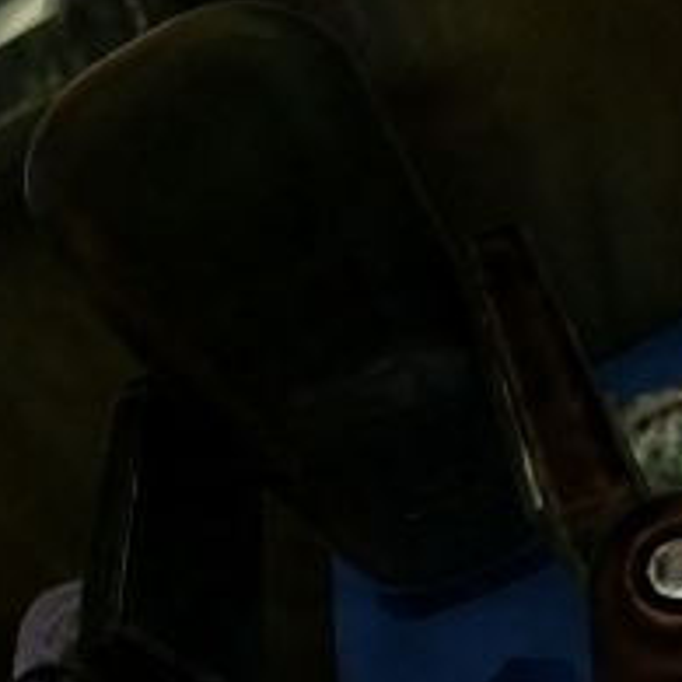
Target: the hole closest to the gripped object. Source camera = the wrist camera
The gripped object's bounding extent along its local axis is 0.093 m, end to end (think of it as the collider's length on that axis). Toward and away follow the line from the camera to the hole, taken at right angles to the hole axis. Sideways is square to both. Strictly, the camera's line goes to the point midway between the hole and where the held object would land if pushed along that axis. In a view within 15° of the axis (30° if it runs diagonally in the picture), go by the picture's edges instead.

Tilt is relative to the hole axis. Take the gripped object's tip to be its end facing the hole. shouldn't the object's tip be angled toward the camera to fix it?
yes

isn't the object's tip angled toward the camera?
no

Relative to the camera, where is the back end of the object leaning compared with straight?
Toward the camera
